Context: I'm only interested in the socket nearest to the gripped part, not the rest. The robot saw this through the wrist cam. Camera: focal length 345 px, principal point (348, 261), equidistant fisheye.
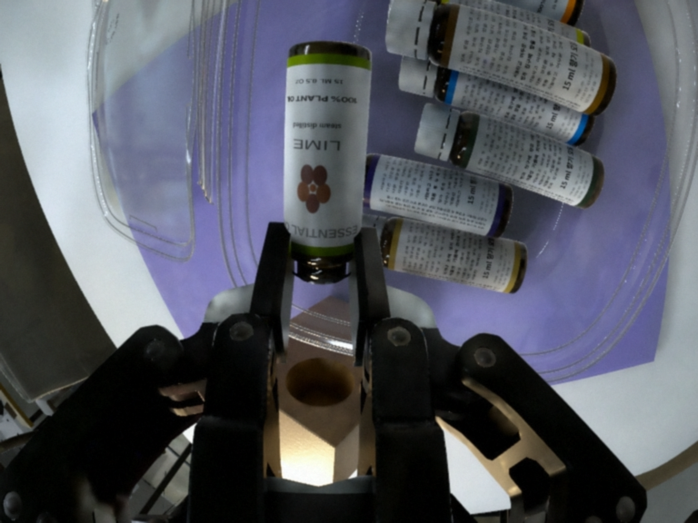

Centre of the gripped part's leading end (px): (321, 273)
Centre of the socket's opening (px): (320, 380)
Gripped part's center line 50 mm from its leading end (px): (326, 114)
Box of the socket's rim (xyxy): [285, 357, 354, 406]
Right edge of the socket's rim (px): (354, 381)
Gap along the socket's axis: 47 mm
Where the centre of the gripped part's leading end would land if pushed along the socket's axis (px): (319, 376)
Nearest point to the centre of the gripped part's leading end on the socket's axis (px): (322, 276)
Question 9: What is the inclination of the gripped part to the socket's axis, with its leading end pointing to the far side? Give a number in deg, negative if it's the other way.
-2.0
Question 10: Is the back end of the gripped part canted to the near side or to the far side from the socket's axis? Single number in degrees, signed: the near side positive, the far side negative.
-2.0
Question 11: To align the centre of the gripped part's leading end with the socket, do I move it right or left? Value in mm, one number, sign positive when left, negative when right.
0
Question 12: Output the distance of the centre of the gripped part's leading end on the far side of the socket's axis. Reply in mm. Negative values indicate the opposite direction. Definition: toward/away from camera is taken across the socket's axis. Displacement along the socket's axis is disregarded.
2
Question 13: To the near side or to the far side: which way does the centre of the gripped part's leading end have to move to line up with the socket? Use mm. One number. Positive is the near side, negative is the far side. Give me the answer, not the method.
2
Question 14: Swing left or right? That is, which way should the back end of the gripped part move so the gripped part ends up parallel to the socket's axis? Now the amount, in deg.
Right, 0.4 degrees
